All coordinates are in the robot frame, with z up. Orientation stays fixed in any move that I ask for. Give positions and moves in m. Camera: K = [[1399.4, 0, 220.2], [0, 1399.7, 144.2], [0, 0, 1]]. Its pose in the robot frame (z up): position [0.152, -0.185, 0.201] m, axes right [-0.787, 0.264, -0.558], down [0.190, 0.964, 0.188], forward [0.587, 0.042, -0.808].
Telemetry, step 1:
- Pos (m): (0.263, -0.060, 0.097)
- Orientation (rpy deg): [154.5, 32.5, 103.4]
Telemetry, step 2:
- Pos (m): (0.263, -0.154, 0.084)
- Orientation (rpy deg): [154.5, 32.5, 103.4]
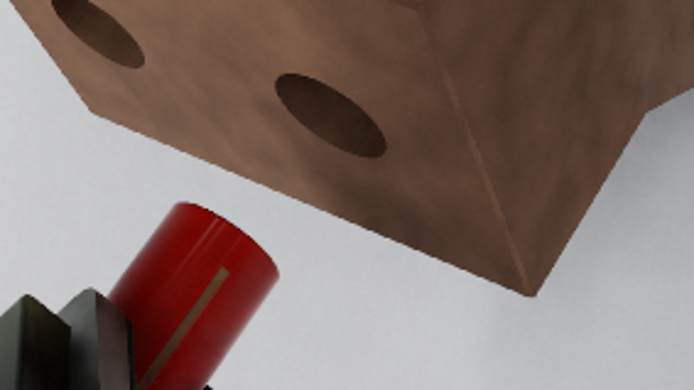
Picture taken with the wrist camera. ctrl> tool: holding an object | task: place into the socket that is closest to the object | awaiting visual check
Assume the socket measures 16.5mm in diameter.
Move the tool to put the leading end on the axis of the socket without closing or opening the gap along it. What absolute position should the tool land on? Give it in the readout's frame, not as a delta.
(0.264, -0.152, 0.082)

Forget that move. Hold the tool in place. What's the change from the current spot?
(0.000, 0.000, 0.000)

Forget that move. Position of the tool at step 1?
(0.263, -0.060, 0.097)
